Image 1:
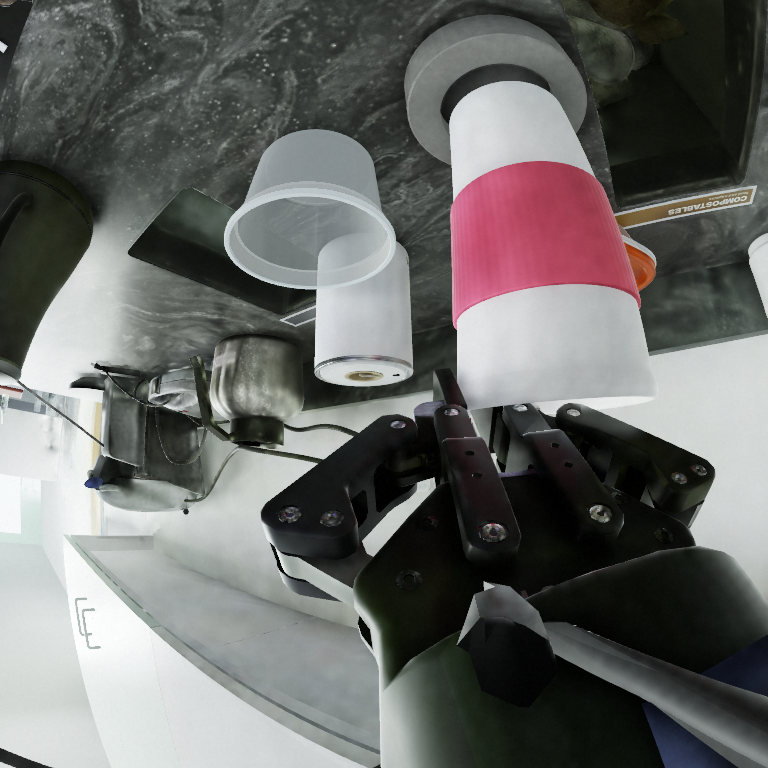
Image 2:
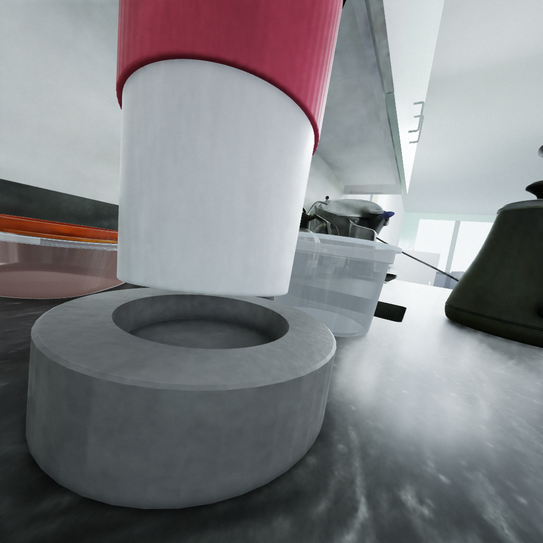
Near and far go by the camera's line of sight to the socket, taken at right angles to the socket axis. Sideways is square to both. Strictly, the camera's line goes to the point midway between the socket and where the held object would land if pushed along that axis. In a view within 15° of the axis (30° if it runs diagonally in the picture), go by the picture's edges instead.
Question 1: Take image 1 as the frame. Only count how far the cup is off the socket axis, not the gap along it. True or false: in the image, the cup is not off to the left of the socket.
True
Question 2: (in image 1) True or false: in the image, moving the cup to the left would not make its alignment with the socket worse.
True
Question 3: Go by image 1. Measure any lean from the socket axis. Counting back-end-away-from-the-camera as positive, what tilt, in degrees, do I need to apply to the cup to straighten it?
-5 degrees
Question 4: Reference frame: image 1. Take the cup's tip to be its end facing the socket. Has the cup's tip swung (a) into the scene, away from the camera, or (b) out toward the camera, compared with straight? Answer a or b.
b
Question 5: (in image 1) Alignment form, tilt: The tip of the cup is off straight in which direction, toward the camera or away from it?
The tip is off straight by 5° toward the camera.
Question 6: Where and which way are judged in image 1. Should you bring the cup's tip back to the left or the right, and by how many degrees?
The left, 3°
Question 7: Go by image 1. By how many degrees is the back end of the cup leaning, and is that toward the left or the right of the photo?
3°, toward the left.
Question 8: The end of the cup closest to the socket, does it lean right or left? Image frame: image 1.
It leans right.
